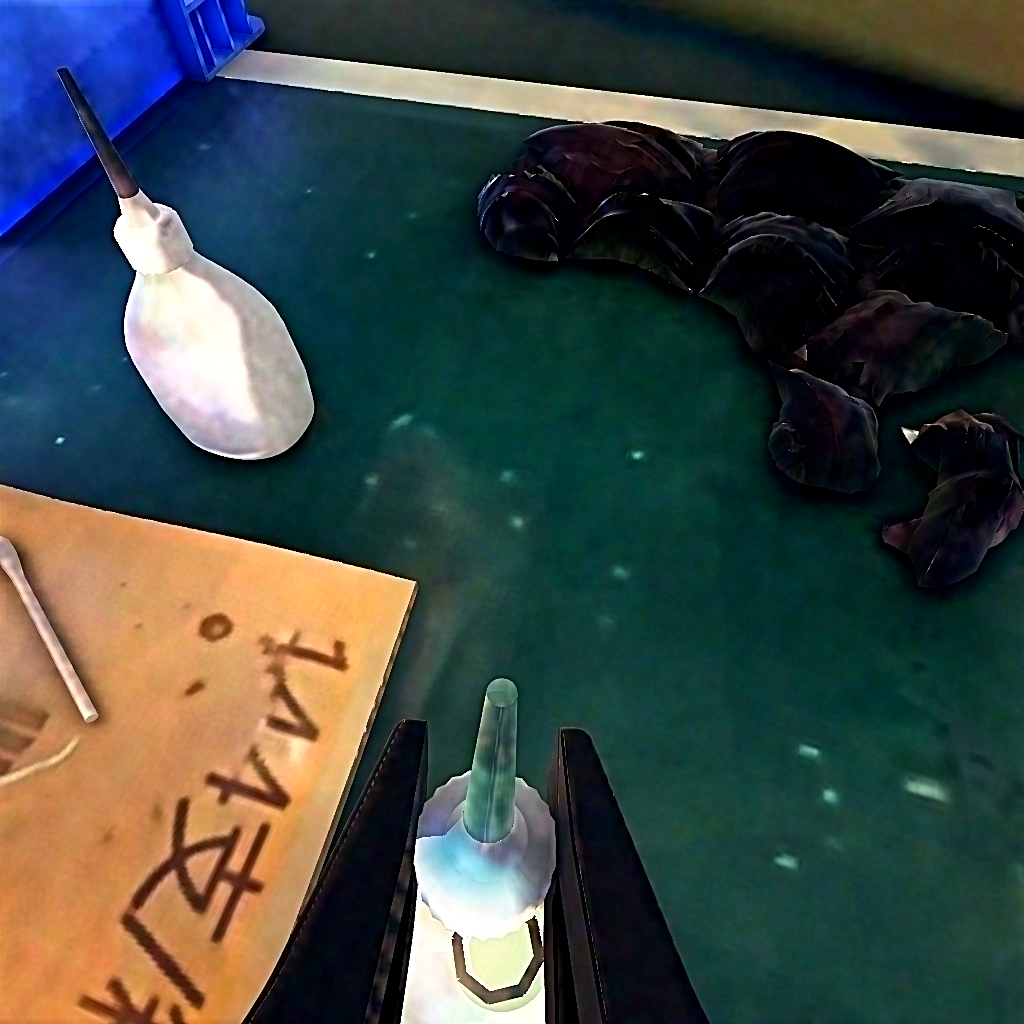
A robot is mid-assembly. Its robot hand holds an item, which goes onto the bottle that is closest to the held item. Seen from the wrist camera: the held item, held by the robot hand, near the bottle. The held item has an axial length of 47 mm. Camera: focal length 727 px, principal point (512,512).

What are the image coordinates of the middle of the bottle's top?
(497,948)
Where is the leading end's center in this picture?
(483,863)
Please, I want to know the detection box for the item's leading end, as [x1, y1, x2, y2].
[415, 794, 551, 941]
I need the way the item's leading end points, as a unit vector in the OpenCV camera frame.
[-0.06, 0.63, 0.77]
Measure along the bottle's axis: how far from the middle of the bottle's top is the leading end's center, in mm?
Hard to tell when looking along the axis: about 11 to 23 mm. A look from the side would help.
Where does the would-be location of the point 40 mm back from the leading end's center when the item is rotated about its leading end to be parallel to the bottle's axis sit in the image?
(437,790)
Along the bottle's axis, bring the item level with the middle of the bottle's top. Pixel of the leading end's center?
(492,878)
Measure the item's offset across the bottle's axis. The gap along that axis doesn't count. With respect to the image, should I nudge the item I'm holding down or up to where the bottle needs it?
down
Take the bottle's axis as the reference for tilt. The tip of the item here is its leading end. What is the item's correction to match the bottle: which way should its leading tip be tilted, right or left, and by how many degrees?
Right, 6 degrees
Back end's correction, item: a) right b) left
b
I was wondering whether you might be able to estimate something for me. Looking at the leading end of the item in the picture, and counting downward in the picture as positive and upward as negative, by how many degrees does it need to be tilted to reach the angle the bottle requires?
-7°
